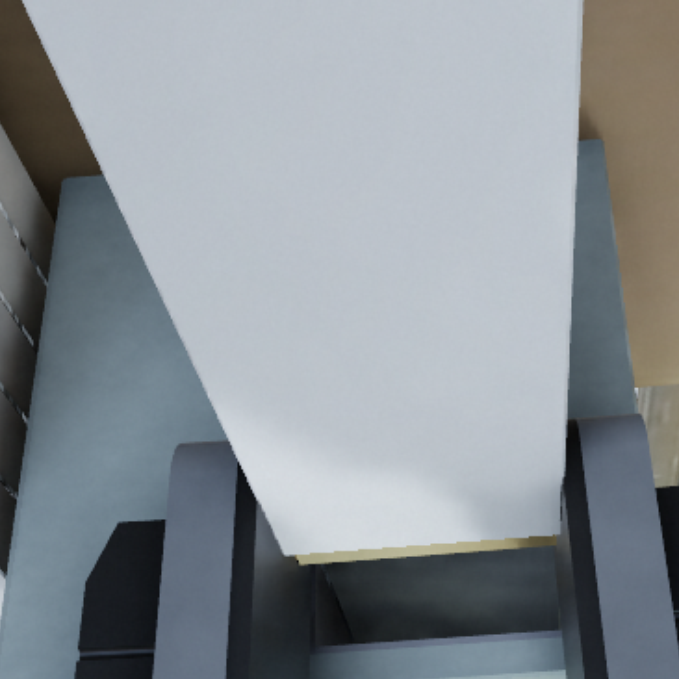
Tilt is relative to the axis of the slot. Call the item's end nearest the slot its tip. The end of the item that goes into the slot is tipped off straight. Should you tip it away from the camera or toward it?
toward

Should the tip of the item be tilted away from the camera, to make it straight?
No

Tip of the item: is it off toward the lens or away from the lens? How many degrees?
Away from the lens, 1.8°

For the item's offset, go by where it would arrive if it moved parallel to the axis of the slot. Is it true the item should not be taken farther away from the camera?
Yes

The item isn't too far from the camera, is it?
Yes, it is.
